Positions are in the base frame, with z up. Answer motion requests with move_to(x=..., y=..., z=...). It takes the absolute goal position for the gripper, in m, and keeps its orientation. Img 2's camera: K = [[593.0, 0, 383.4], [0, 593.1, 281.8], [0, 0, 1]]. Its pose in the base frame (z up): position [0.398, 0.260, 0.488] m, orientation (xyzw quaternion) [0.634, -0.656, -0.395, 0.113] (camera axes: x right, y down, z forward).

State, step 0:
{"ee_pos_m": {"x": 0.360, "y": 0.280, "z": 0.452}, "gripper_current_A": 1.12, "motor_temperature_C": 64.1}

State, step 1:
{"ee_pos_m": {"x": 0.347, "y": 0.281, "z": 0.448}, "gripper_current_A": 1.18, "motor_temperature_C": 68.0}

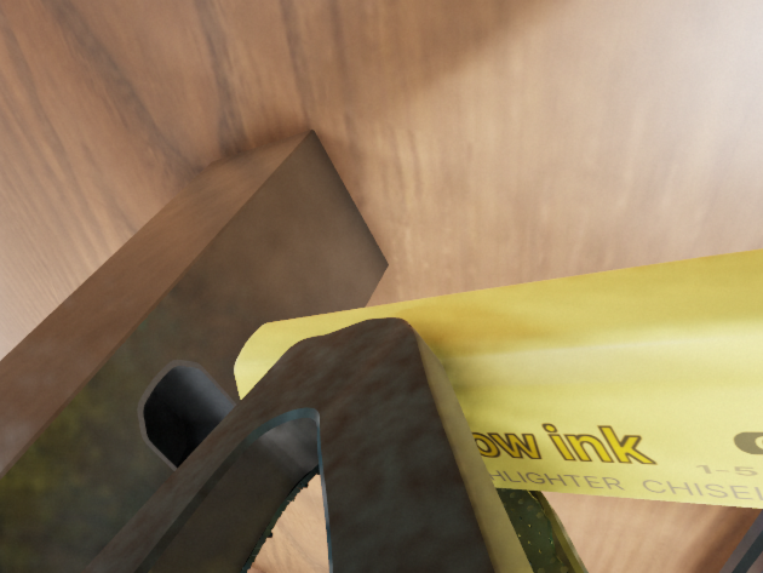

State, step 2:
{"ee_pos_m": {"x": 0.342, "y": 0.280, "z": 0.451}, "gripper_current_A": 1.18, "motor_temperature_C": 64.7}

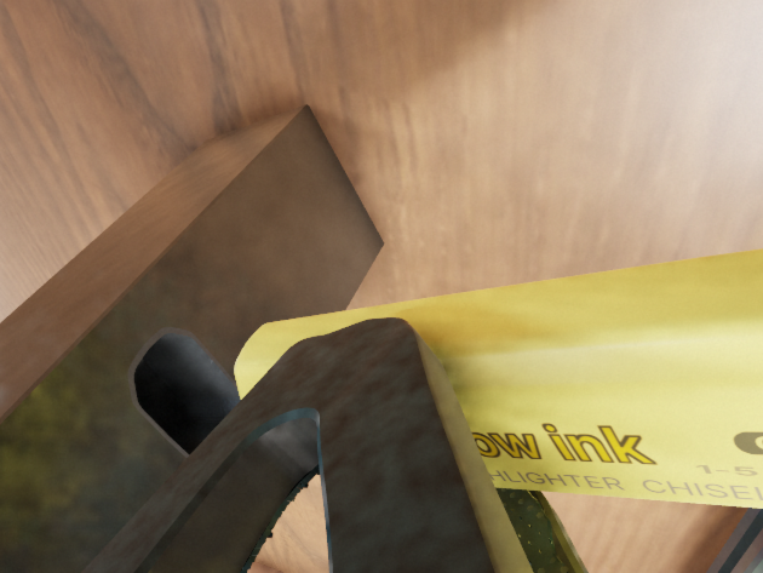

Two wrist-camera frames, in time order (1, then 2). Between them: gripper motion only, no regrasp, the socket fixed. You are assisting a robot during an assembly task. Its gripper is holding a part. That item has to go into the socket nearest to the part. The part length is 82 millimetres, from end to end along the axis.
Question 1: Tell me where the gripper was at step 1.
{"x": 0.347, "y": 0.281, "z": 0.448}
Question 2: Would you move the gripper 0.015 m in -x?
move_to(x=0.327, y=0.280, z=0.451)
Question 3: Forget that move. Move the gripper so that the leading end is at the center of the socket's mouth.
move_to(x=0.327, y=0.309, z=0.447)
